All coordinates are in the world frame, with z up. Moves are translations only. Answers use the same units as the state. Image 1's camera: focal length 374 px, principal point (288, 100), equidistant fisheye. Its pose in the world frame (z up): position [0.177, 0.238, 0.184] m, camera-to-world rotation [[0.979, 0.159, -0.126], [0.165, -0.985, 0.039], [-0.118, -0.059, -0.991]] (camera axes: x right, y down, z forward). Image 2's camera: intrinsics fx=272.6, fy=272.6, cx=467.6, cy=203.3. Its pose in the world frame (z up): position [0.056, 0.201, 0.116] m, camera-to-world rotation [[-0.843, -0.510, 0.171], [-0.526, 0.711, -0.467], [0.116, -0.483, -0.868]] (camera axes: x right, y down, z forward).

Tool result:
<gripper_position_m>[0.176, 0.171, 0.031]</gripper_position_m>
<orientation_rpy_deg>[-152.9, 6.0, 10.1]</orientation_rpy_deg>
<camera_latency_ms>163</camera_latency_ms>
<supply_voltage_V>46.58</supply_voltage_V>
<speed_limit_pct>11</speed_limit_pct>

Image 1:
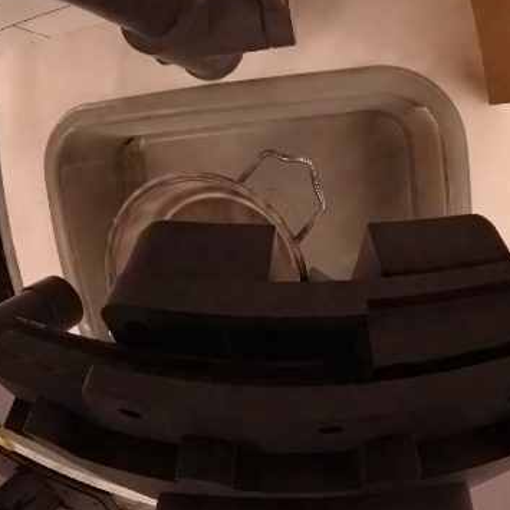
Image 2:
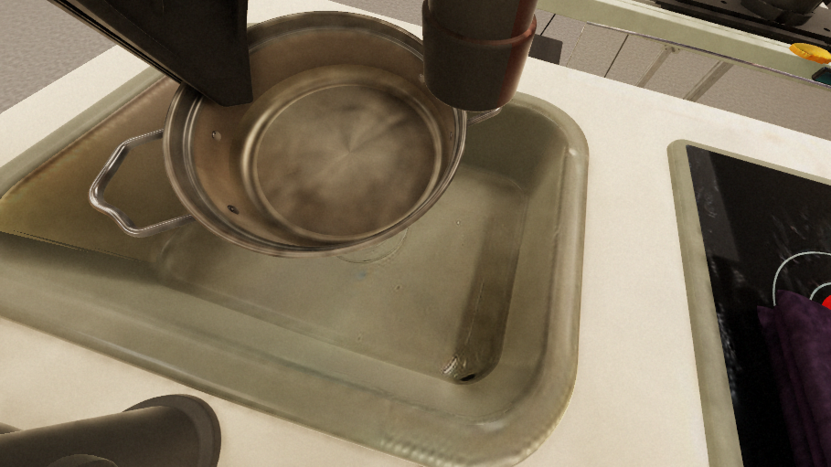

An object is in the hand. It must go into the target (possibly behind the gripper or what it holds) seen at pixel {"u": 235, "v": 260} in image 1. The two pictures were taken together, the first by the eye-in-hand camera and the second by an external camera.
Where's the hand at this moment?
[0.176, 0.171, 0.031]
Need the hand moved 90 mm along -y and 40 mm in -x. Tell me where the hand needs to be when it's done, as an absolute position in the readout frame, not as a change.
[0.136, 0.081, 0.031]
